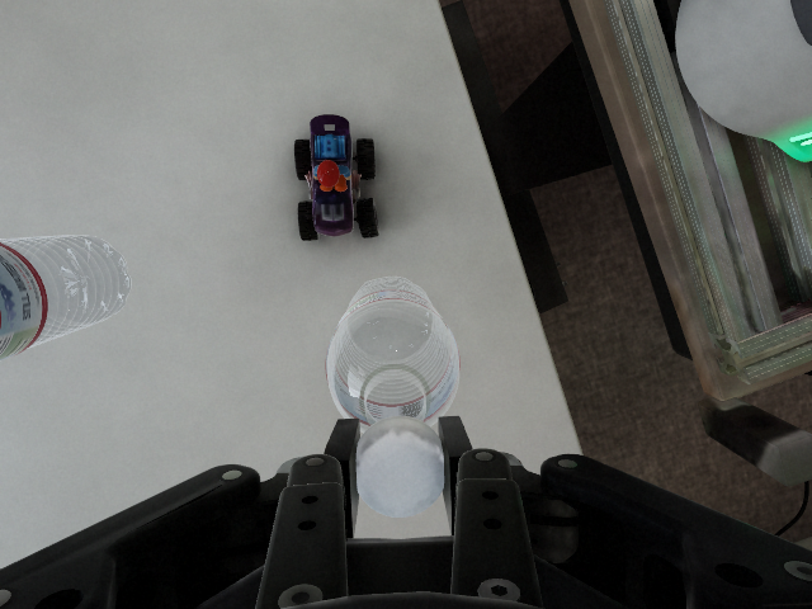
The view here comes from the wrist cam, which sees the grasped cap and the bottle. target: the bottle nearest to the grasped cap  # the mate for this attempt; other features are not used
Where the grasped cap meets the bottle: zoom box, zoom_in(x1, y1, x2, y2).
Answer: zoom_in(320, 340, 530, 550)
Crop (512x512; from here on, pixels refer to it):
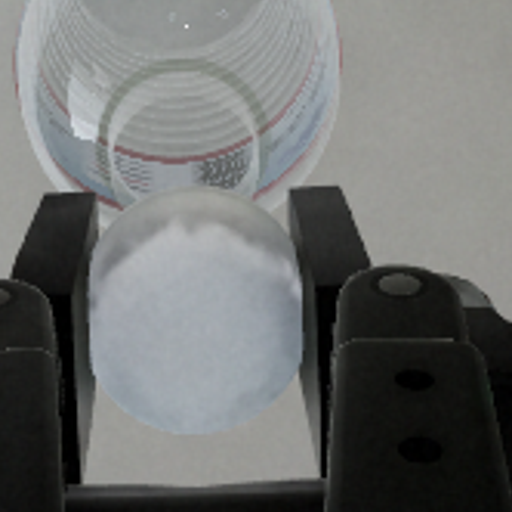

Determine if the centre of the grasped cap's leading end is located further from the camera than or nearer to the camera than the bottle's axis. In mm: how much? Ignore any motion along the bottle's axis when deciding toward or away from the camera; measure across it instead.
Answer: further, 6.7 mm

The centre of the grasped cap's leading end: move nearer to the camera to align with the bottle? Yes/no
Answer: yes
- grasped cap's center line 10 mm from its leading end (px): [195, 324]
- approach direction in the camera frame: [-0.04, -0.15, 0.99]
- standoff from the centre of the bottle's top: 26.5 mm
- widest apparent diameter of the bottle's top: 150 px
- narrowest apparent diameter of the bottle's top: 142 px
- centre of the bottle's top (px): [184, 167]
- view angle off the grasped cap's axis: 22°
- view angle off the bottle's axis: 21°
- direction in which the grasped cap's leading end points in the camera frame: [-0.03, -0.09, 1.00]

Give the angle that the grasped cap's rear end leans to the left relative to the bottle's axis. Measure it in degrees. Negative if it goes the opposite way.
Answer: 1
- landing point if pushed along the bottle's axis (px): [188, 210]

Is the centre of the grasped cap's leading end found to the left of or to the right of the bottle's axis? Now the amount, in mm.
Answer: right, 0.2 mm
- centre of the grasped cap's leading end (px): [194, 291]
